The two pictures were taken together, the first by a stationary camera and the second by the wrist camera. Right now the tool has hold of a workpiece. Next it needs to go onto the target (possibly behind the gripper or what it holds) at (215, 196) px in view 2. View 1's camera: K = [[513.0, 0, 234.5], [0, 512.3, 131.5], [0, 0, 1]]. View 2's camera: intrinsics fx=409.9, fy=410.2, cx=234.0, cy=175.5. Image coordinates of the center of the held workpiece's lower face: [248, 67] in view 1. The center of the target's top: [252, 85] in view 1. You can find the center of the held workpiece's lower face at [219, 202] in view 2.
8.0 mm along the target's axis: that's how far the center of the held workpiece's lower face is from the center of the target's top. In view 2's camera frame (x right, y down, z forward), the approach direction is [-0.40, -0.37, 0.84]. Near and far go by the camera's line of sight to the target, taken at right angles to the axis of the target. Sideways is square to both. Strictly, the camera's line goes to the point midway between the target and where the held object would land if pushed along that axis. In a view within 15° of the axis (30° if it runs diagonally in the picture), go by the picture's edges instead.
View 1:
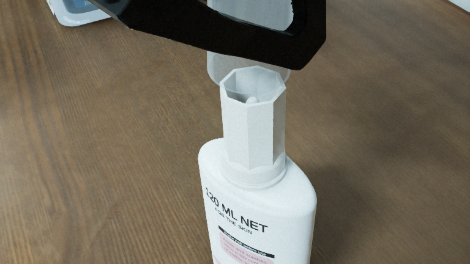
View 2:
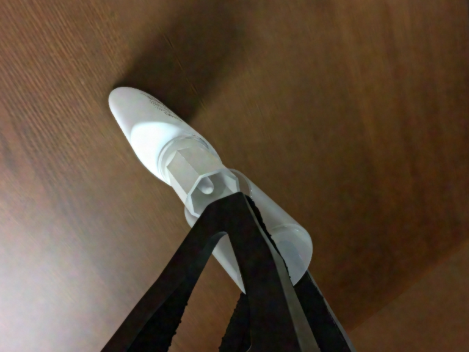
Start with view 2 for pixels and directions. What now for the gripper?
Swing the workpiece's rear end 4 deg to the near side, pivoting on its leading end. Then push it straight on.
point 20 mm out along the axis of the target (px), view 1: [251, 41]
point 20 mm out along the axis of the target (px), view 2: [232, 216]
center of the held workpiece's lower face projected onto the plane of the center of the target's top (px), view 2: [212, 194]
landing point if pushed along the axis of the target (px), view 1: [249, 83]

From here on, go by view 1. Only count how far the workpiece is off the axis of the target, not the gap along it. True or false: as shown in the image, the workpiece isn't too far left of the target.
False

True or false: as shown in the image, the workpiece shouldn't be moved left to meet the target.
True
